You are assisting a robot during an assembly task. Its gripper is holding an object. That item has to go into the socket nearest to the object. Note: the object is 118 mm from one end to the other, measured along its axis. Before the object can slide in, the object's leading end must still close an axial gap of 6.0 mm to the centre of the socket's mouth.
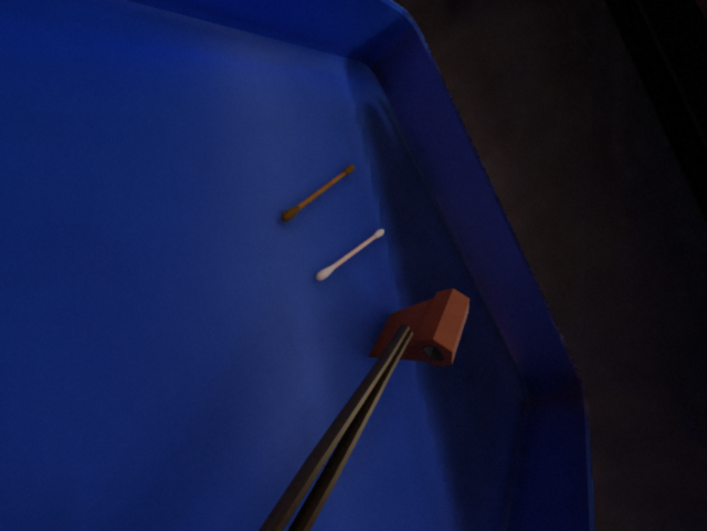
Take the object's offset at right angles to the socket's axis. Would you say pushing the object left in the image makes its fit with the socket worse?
Yes
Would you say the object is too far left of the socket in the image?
Yes
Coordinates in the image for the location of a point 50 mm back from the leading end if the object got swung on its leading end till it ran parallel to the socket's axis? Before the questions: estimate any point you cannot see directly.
(345, 453)
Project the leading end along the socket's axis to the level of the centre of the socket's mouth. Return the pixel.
(411, 319)
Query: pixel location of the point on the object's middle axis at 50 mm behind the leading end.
(336, 446)
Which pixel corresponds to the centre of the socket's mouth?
(433, 353)
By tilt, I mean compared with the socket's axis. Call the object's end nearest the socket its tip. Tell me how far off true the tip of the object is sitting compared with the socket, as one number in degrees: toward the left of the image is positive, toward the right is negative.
-4°
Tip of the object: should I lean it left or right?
Left.
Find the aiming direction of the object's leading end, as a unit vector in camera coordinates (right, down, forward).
[0.54, -0.55, 0.64]
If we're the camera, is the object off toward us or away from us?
toward us
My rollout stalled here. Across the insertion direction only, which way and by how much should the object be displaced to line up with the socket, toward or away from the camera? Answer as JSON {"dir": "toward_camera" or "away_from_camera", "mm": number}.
{"dir": "away_from_camera", "mm": 14.9}
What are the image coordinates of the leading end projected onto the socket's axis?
(429, 364)
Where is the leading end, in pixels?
(406, 330)
